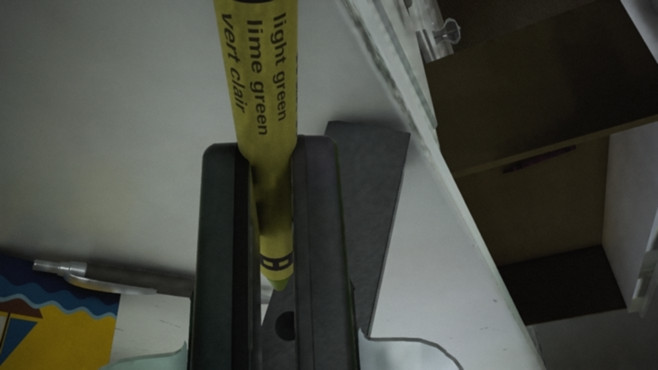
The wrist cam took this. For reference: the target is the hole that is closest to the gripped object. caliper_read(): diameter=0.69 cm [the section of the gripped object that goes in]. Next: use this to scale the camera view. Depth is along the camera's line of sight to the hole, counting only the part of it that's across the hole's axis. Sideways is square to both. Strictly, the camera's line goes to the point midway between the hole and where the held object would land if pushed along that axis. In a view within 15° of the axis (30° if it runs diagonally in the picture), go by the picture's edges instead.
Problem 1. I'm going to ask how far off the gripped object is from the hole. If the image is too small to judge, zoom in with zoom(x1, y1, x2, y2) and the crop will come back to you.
zoom(210, 200, 370, 360)
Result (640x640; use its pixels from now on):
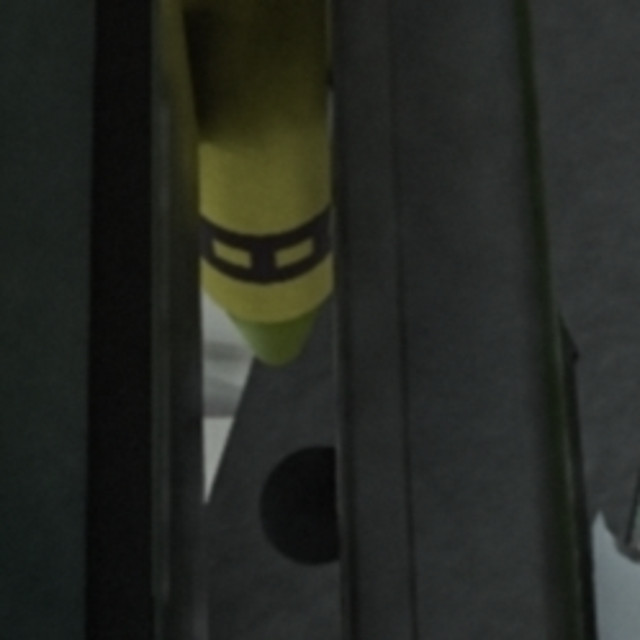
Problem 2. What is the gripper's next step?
Swing the gripped object's tail end 5.8° to the left, pivoting on its leading end. Move the gripped object 0.0016 m to the left and 0.0032 m nearer to the camera. Then guide it straight in.
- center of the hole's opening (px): (318, 504)
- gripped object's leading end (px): (277, 342)
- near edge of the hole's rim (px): (341, 559)
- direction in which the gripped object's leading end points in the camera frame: [-0.06, 0.53, 0.85]
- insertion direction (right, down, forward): [0.05, 0.51, 0.86]
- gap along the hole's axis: 0.0221 m
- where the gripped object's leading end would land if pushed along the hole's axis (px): (321, 451)
